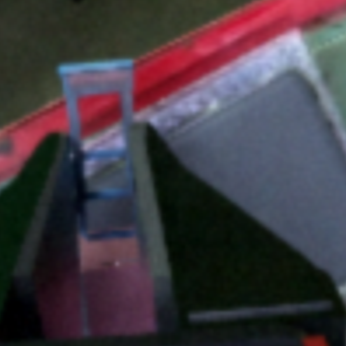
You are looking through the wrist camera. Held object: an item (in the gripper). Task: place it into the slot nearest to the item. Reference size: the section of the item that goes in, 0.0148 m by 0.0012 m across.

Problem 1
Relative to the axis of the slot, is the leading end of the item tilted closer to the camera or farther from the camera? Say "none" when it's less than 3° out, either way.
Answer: farther
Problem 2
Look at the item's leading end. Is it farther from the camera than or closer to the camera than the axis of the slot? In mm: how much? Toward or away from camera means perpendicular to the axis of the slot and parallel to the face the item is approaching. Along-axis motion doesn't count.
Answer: Unclear from this view: probably between 12.0 mm closer and 2.0 mm farther. I'd look again from closer, or from another side.
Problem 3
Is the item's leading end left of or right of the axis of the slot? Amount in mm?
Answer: left, 6.0 mm
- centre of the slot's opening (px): (138, 259)
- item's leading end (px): (111, 238)
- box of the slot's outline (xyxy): [106, 255, 170, 264]
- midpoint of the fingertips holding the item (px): (106, 178)
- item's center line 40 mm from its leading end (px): (96, 72)
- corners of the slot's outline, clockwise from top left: (106, 262), (169, 255), (170, 257), (107, 264)
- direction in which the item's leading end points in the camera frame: [0.07, 0.94, 0.33]
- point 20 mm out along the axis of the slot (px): (131, 180)
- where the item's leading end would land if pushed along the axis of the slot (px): (114, 265)
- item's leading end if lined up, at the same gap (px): (136, 233)
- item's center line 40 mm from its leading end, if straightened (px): (97, 70)
